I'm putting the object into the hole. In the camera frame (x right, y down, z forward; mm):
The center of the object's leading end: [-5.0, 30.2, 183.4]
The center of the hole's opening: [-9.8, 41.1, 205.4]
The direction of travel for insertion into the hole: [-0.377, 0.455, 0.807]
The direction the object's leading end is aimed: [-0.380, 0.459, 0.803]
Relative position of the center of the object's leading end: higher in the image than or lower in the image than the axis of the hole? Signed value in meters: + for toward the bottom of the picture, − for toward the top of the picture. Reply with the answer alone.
0.0013
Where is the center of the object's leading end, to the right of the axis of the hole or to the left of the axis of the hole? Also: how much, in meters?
left, 0.0049 m
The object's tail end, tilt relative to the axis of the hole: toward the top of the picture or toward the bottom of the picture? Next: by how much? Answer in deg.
0 degrees
